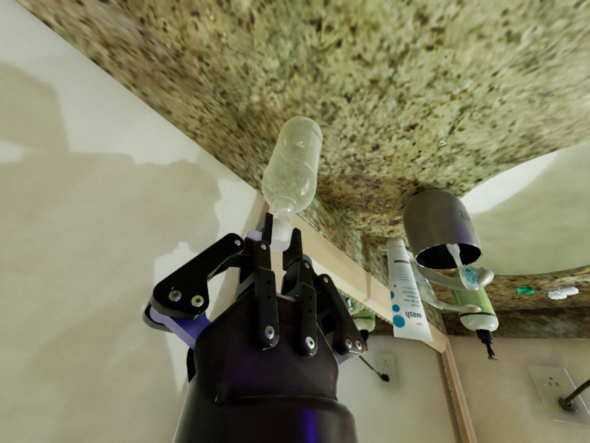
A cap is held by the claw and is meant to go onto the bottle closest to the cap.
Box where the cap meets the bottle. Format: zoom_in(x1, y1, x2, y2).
zoom_in(220, 170, 320, 270)
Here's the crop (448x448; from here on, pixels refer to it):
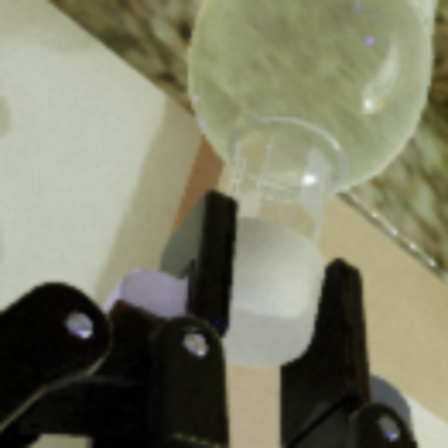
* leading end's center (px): (260, 259)
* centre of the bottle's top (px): (271, 222)
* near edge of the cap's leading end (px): (270, 219)
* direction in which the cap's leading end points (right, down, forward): [0.13, -0.77, 0.62]
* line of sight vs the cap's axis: 54°
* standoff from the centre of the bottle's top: 7.6 mm
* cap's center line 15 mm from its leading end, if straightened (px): (245, 318)
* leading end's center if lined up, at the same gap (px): (264, 250)
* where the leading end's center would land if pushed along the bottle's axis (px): (267, 231)
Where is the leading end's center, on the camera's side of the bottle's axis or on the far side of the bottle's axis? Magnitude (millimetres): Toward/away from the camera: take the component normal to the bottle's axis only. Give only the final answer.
far side, 3.3 mm
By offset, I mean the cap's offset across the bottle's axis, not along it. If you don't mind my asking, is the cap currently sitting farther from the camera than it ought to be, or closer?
farther
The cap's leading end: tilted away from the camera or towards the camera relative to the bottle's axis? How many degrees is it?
away, 1°
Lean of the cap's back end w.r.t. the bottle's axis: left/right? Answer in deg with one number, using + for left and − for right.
-1
